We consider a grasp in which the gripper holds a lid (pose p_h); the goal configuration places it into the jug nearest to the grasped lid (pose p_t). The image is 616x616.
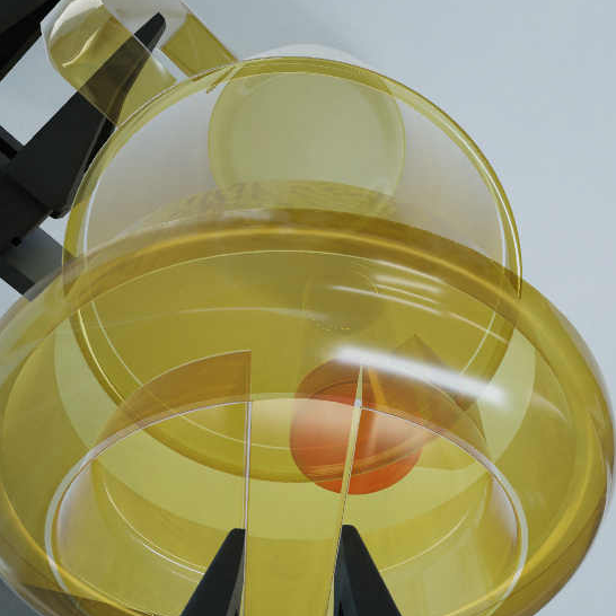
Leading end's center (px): [298, 396]
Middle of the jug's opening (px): [295, 301]
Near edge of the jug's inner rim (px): [309, 69]
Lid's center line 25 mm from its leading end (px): [295, 466]
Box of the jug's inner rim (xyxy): [71, 69, 512, 477]
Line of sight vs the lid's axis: 44 degrees
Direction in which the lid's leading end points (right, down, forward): [-0.02, -0.56, 0.83]
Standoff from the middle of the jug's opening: 37 mm
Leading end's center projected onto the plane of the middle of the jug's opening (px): [301, 336]
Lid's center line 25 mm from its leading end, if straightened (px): [295, 452]
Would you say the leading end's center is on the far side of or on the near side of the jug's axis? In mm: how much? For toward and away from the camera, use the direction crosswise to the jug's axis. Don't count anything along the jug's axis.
Far side, 13 mm
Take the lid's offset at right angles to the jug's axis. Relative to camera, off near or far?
Far
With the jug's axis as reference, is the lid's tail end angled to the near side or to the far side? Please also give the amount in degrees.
Far side, 11 degrees
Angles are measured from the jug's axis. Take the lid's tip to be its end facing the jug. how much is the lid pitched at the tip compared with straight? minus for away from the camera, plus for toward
+11°
